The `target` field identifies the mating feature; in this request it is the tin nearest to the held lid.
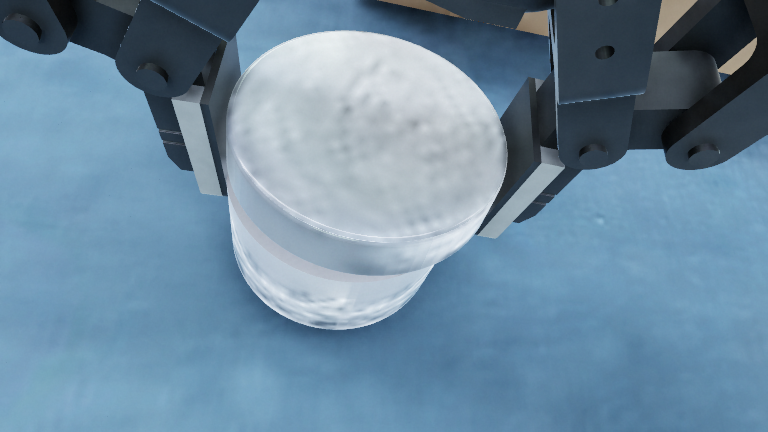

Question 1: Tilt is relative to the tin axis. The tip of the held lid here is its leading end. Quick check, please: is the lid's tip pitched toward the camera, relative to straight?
Yes
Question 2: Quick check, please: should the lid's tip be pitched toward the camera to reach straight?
No
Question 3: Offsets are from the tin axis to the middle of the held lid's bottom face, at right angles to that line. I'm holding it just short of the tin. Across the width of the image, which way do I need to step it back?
To the left.
